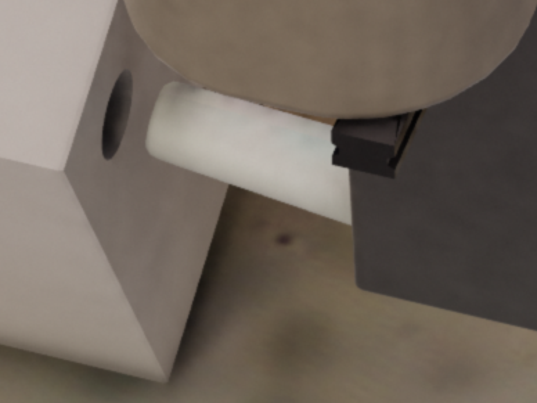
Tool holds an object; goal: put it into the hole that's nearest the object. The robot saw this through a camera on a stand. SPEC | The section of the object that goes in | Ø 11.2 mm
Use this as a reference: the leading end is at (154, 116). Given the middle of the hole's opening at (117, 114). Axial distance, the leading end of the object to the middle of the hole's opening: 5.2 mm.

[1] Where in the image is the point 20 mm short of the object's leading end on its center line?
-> (304, 162)

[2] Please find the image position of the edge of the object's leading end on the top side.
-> (166, 78)

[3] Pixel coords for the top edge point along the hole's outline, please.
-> (127, 68)

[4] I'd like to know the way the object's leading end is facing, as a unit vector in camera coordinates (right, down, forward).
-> [-0.94, -0.29, 0.19]

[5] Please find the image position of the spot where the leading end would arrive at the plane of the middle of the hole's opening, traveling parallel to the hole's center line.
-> (116, 107)

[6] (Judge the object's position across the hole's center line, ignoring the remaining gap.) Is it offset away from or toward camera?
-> Toward

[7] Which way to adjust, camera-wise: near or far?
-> Far.

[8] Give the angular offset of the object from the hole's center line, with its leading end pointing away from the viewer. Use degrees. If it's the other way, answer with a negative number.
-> -4.9

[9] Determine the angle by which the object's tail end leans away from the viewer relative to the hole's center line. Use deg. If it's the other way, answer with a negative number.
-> 4.9

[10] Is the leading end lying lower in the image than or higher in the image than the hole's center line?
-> Higher

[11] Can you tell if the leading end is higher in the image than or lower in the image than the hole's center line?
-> Higher

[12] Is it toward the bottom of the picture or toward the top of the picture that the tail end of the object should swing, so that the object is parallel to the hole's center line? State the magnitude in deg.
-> Up, 4.3 degrees

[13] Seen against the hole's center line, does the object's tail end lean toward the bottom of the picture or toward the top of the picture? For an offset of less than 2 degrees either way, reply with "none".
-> Down
